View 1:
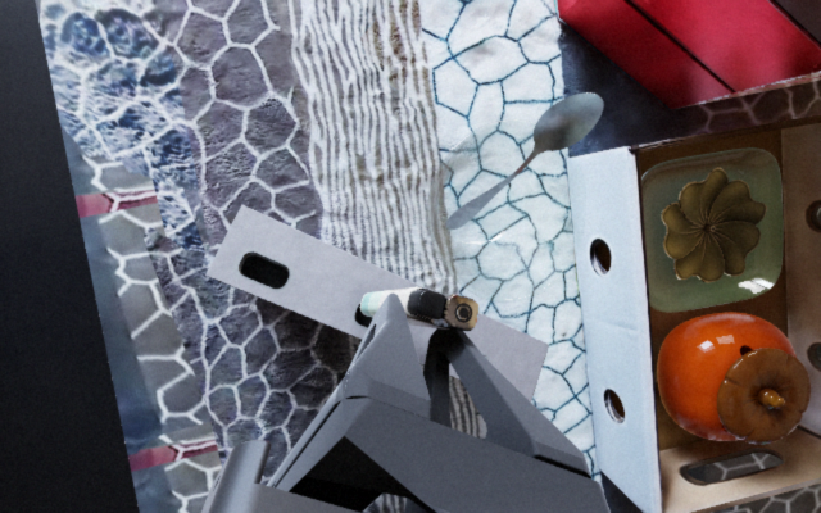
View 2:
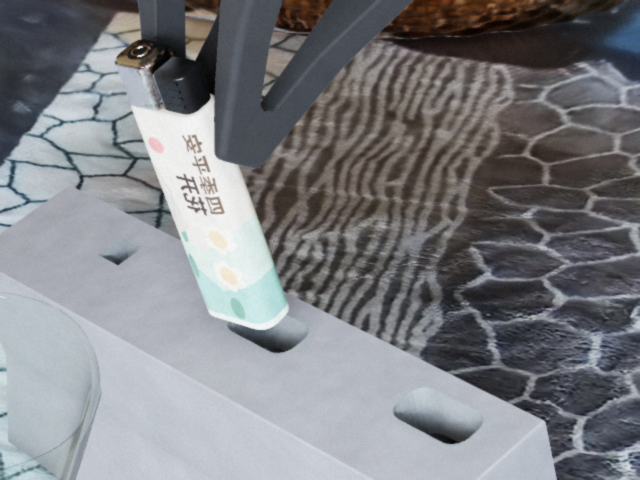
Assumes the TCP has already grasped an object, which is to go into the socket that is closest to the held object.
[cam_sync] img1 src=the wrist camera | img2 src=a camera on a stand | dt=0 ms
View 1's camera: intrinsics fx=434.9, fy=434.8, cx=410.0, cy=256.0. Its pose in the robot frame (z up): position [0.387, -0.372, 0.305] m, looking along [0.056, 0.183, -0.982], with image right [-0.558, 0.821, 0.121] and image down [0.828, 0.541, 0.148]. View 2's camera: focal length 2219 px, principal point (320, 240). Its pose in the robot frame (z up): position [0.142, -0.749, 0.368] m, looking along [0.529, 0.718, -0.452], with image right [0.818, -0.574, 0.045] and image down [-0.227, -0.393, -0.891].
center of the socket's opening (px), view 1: (377, 318)
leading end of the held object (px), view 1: (382, 308)
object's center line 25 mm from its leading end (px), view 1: (398, 308)
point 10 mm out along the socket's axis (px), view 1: (381, 319)
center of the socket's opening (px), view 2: (267, 327)
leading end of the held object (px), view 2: (249, 311)
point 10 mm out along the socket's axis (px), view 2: (259, 298)
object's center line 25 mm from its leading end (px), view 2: (221, 236)
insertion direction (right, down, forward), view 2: [0.21, 0.78, 0.59]
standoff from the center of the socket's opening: 10.4 mm
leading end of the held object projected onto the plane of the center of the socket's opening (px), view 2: (258, 341)
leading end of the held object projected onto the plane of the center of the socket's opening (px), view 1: (378, 308)
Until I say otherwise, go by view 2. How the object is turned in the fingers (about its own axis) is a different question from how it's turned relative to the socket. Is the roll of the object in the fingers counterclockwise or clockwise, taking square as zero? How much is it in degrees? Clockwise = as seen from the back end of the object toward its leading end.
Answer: 6.9 degrees counterclockwise
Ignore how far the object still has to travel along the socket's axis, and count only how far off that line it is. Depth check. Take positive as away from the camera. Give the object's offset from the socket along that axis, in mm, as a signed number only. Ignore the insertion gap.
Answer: -4.4
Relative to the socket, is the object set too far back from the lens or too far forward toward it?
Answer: Too far forward toward the lens, 4.4 mm.
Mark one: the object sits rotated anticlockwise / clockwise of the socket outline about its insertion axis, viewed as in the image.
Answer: anticlockwise
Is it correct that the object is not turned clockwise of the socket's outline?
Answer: Yes
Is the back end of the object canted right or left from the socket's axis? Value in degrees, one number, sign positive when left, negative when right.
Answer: 3.0
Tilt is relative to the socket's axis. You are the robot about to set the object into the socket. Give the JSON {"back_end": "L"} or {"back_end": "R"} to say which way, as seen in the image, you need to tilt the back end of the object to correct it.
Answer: {"back_end": "R"}
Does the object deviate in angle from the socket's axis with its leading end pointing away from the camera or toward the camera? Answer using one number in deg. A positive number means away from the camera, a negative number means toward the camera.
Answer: -2.1
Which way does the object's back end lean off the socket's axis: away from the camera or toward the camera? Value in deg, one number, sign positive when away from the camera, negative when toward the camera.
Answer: 2.1
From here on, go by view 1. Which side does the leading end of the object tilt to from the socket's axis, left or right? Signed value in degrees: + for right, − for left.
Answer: -3.7
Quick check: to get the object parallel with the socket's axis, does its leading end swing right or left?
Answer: right
